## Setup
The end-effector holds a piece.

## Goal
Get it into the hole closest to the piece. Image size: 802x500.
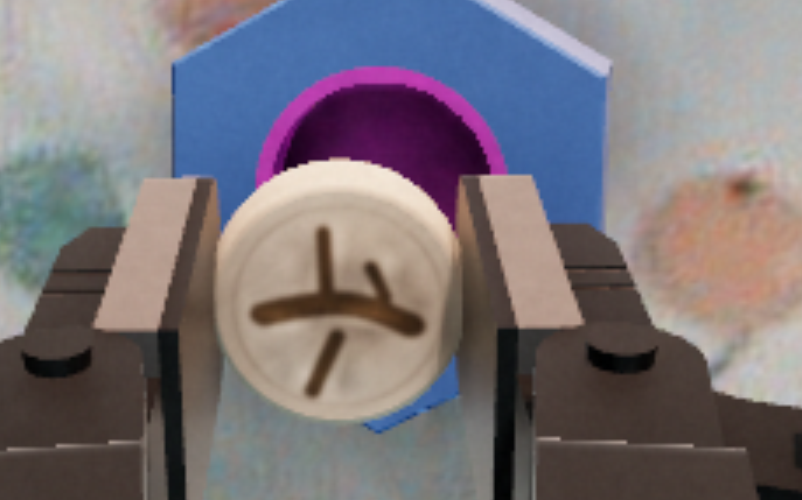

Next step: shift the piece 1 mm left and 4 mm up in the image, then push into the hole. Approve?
No. Swing the piece's back end 11 deg left and 5 deg up in the image, pivoting on its leading end. Then make that move, and guide it straight in.

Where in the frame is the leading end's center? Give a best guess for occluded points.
[338, 275]

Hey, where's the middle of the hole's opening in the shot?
[380, 194]

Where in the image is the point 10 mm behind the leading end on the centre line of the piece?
[338, 307]

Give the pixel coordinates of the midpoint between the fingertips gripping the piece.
[339, 297]

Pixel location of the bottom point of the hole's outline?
[379, 304]

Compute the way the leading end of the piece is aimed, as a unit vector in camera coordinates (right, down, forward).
[0.01, -0.25, 0.97]

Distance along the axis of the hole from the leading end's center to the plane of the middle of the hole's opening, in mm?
Can't tell exactly from nearly end-on: about 17 to 37 mm. A look from the side would settle it.

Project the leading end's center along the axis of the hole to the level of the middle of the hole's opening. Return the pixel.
[384, 224]
